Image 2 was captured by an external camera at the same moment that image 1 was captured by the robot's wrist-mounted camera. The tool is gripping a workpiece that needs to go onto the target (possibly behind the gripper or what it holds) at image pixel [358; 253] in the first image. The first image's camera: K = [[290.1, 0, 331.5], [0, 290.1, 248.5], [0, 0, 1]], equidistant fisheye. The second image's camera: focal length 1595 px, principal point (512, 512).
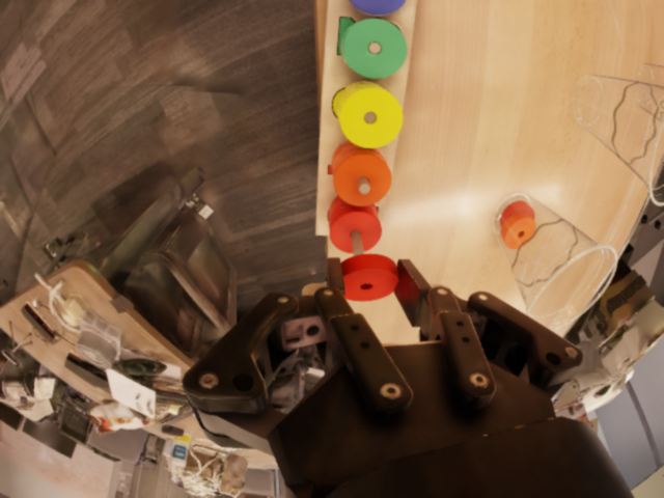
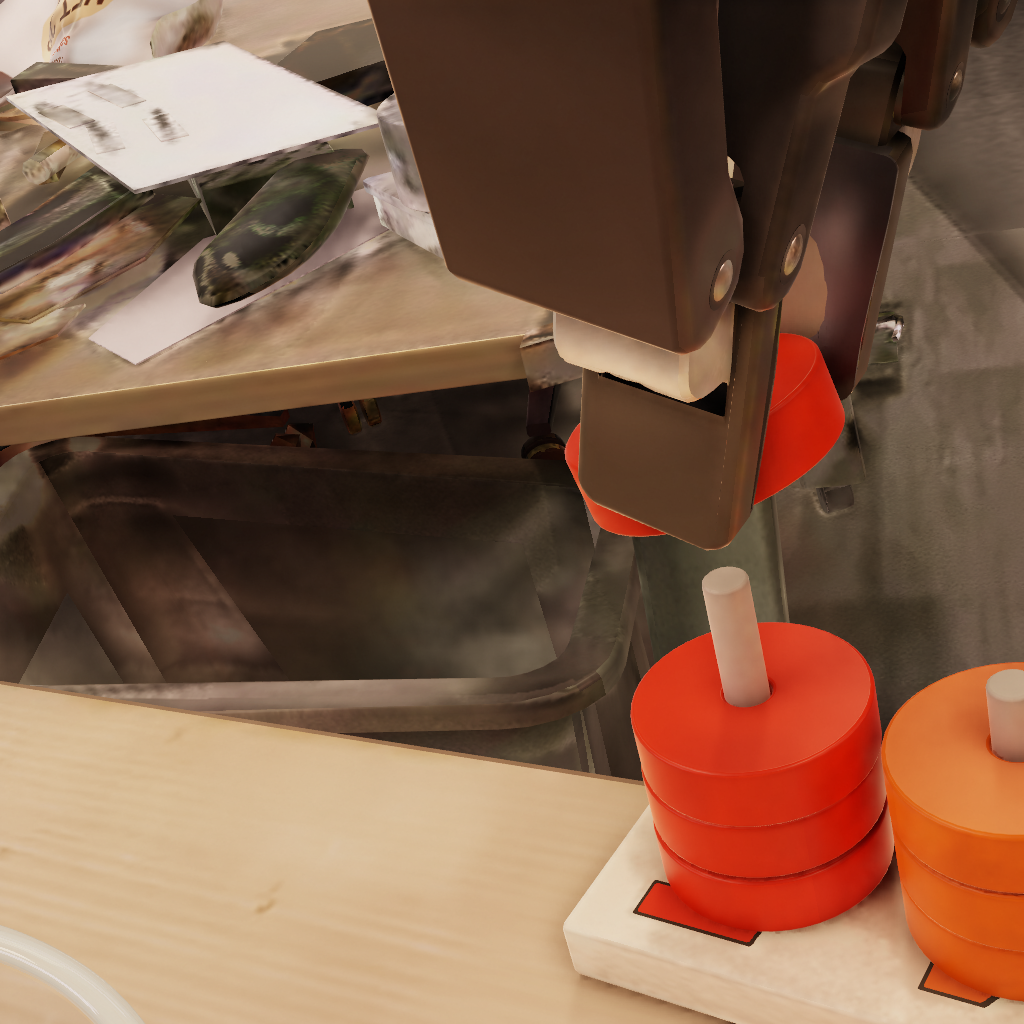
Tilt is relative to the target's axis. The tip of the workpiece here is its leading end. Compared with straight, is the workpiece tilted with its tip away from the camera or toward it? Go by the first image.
It's tilted with its tip toward the camera.

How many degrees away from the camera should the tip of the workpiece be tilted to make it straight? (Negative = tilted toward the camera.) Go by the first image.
13.4°

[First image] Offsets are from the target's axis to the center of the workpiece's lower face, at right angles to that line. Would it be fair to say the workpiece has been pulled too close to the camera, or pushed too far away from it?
pulled

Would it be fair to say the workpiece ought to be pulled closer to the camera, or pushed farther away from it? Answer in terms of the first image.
pushed

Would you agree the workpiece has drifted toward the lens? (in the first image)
Yes

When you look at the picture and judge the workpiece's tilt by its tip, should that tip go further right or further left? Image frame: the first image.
The tip should go further left.

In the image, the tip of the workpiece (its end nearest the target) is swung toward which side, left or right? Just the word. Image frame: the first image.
right

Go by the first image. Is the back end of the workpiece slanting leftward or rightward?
It slants leftward.

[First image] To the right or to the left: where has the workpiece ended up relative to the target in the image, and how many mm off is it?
To the right, 2 mm

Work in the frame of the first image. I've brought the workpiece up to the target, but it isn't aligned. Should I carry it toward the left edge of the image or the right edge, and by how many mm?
The left edge, 2 mm
